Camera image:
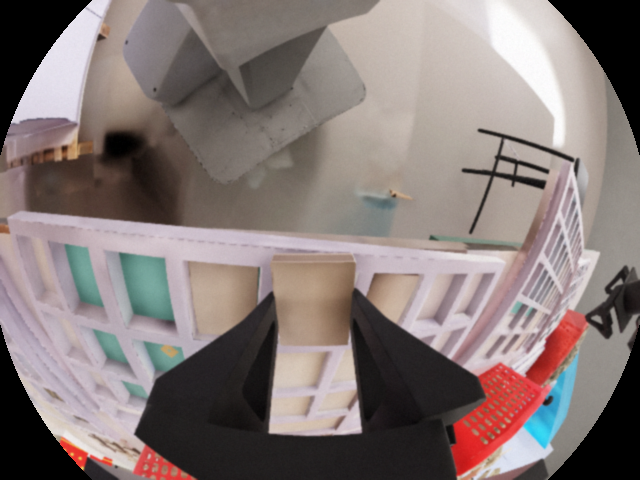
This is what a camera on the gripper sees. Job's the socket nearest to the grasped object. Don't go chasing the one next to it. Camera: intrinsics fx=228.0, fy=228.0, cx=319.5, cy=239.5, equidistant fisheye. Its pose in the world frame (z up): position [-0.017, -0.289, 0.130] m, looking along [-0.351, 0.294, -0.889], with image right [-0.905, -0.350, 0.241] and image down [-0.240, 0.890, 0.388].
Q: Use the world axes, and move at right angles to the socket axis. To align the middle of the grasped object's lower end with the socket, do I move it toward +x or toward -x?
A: -x

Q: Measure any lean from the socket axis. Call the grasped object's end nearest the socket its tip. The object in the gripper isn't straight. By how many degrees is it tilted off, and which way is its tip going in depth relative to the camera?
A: 5.7°, tip away from the camera

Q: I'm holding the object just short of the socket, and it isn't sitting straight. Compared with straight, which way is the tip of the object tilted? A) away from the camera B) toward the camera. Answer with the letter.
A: A

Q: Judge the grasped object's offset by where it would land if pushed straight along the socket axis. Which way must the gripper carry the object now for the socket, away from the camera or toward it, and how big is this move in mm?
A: Away from the camera, 16.0 mm.

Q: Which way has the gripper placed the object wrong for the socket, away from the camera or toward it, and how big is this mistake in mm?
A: Toward the camera, 16.0 mm.

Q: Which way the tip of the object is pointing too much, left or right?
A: It points too much to the right.

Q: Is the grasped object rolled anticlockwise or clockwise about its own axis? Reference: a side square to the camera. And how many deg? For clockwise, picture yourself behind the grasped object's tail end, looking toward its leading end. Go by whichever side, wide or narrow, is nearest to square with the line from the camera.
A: 0.9° anticlockwise

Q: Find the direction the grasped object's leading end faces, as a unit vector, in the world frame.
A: [-0.22, -0.04, -0.97]

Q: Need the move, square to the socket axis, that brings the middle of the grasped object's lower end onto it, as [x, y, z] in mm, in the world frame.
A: [-8.2, 13.8, 0.0]

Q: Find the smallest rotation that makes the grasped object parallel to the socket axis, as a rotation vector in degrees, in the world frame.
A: [2, -13, 0]

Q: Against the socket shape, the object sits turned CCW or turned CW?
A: CCW

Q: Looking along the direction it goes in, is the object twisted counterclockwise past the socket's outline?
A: Yes.

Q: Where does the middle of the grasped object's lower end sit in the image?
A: (313, 298)

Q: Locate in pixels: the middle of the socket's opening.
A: (316, 312)

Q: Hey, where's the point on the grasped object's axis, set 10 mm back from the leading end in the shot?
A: (313, 310)

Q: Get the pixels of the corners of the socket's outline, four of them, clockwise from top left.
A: (288, 268), (360, 272), (336, 342), (277, 344)

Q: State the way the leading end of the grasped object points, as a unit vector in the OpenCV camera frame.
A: [-0.02, -0.36, 0.93]

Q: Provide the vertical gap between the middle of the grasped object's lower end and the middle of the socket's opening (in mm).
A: 6.9

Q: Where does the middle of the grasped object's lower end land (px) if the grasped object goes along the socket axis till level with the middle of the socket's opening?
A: (310, 291)
